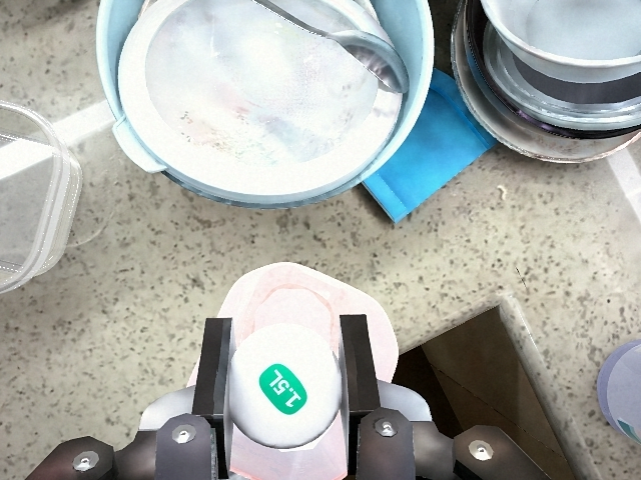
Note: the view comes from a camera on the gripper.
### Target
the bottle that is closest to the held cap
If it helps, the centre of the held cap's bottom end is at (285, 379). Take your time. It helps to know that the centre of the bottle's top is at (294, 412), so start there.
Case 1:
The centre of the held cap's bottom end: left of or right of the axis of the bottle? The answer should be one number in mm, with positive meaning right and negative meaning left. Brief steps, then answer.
Leading end at (285, 379), bottle at (294, 412)
Gap along the axis ≈ 22.1 mm
Pushed straight on, it lands at (286, 367)
Its miss has a component of 8.3 px left
Scale that way ≈ 3.18 px/mm
Offset = 8.3 / 3.18 = 2.6 mm
Answer: -2.6

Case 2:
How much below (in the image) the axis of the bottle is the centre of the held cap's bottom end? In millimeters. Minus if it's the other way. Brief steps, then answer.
Leading end at (285, 379), bottle at (294, 412)
Gap along the axis ≈ 22.1 mm
Pushed straight on, it lands at (286, 367)
Its miss has a component of 44.9 px up in the image
Scale that way ≈ 3.2 px/mm
Offset = 44.9 / 3.2 = 14.0 mm
Answer: -14.0

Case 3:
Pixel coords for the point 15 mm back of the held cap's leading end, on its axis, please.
(284, 386)

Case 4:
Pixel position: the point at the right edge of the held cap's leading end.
(341, 378)

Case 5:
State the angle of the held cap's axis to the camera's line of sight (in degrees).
8

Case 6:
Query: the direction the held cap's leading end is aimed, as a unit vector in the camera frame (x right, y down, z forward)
[-0.04, 0.08, 1.00]

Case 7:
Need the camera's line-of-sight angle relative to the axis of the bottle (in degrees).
12
